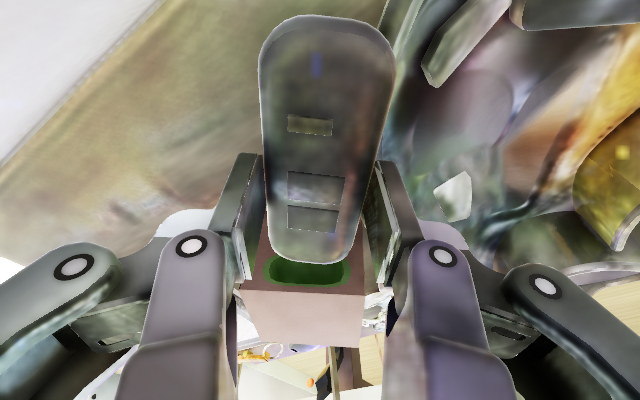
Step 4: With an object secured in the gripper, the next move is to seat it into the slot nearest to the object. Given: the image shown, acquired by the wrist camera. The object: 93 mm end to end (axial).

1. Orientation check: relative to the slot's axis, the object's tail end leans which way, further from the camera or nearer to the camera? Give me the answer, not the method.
Nearer
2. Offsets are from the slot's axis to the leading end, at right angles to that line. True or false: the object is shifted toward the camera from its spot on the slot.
True
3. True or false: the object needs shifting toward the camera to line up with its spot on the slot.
False
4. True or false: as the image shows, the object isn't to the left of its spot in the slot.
True
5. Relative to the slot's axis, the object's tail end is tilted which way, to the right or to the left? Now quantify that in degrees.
Right, 7°
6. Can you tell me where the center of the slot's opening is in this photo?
(306, 270)
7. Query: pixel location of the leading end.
(309, 255)
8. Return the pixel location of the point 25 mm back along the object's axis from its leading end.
(312, 218)
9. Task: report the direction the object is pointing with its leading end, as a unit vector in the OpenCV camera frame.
[-0.08, 0.72, 0.69]
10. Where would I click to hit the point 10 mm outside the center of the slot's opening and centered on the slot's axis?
(304, 258)
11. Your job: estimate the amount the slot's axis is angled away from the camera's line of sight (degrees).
34°
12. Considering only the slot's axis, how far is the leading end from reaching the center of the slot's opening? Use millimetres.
15.2 mm
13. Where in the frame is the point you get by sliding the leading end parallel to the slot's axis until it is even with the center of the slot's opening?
(311, 274)
